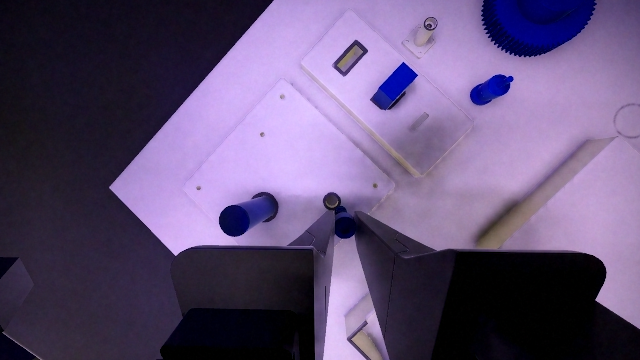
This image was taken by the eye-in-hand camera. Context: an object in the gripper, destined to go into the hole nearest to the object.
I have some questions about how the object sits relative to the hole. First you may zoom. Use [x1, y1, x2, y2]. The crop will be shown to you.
[300, 160, 400, 260]
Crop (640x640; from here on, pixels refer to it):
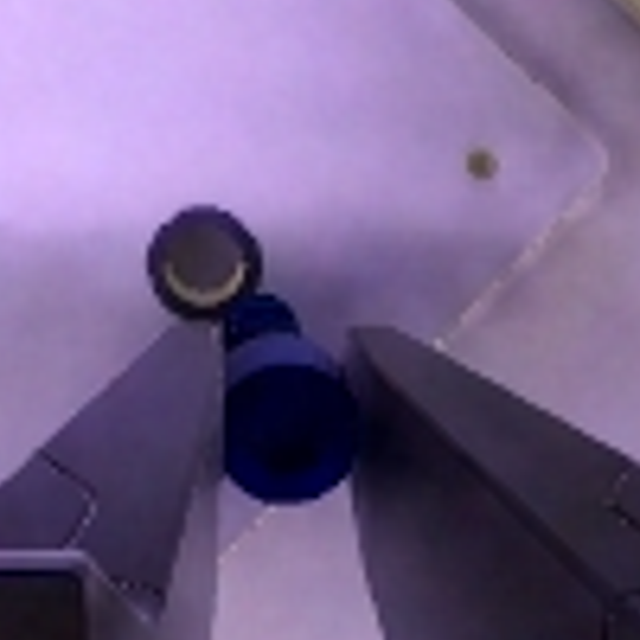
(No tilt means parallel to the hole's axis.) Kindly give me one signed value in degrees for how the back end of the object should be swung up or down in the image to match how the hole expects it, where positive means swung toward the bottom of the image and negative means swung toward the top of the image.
-8°
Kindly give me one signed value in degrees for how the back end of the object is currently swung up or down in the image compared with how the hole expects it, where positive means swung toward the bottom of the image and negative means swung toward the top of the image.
+8°
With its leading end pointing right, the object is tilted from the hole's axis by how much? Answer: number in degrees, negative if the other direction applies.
-2
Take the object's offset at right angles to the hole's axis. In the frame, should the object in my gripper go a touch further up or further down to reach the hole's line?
up
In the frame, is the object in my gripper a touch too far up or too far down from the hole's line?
down
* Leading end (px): (259, 328)
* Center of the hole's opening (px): (204, 265)
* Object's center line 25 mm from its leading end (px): (283, 420)
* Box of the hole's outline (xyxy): [164, 225, 244, 305]
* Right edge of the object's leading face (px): (297, 328)
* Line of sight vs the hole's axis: 8°
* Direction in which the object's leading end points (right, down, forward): [0.02, -0.15, 0.99]
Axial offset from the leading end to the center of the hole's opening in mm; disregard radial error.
Hard to tell when looking along the axis: about 0 to 9 mm. A look from the side would help.
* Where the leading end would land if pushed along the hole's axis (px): (258, 326)
